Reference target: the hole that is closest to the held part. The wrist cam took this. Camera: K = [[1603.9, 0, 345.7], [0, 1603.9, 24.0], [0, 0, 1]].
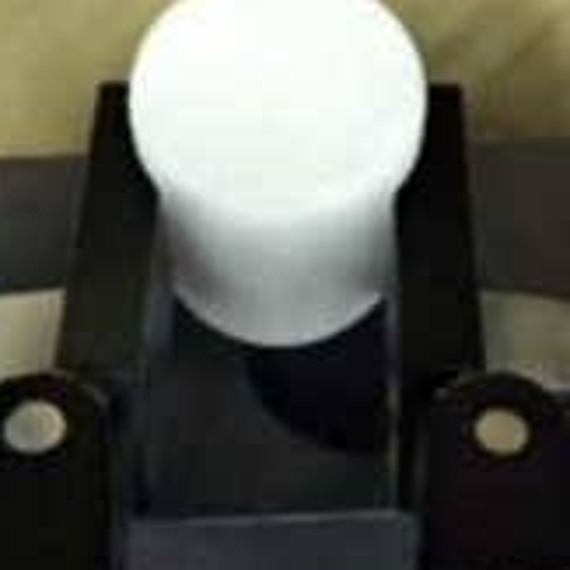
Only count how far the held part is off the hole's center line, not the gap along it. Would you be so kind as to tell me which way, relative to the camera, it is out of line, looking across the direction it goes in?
Away from the camera
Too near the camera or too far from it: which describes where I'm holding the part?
Too far from it.
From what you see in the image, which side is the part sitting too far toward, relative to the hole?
The left
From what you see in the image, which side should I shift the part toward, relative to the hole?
The right
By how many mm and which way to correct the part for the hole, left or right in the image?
9.9 mm right
